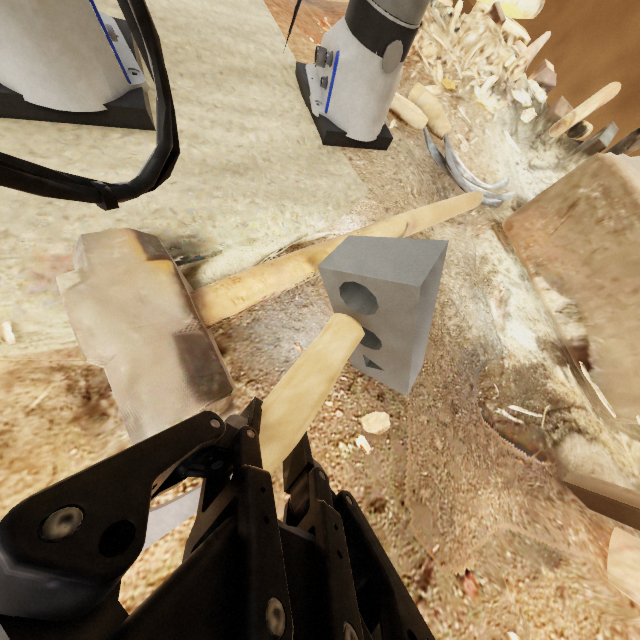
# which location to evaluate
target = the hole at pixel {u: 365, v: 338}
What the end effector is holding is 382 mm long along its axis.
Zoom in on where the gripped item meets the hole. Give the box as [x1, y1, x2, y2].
[200, 200, 460, 460]
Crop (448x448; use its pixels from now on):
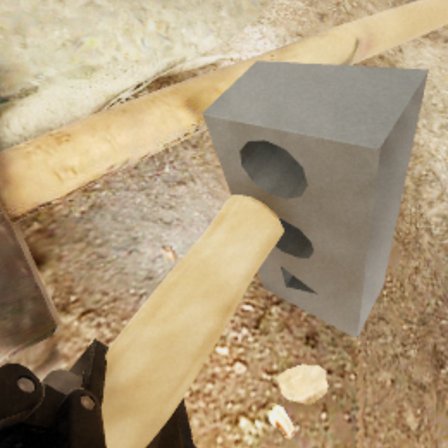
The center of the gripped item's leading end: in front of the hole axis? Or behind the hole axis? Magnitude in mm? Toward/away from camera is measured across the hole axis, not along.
In front, 23.3 mm
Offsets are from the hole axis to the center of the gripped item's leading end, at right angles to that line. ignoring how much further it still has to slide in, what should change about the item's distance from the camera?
make it farther
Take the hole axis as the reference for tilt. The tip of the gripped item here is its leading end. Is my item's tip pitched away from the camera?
No.
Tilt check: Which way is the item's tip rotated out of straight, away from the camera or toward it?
The tip is rotated 4° toward the camera.
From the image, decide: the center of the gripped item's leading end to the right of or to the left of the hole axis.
Left
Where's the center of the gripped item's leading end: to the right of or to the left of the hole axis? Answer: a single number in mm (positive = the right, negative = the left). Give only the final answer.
-19.5
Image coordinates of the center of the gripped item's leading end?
(257, 213)
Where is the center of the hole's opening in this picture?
(285, 238)
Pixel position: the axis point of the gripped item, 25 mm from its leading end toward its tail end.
(229, 253)
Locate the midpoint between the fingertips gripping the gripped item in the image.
(125, 383)
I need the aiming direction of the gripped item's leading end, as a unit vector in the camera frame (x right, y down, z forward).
[0.58, -0.75, 0.32]
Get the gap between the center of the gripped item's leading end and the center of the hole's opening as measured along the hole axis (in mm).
9.6 mm
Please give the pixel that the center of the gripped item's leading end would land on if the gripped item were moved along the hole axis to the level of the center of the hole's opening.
(267, 200)
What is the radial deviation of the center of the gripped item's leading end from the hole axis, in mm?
30.4 mm
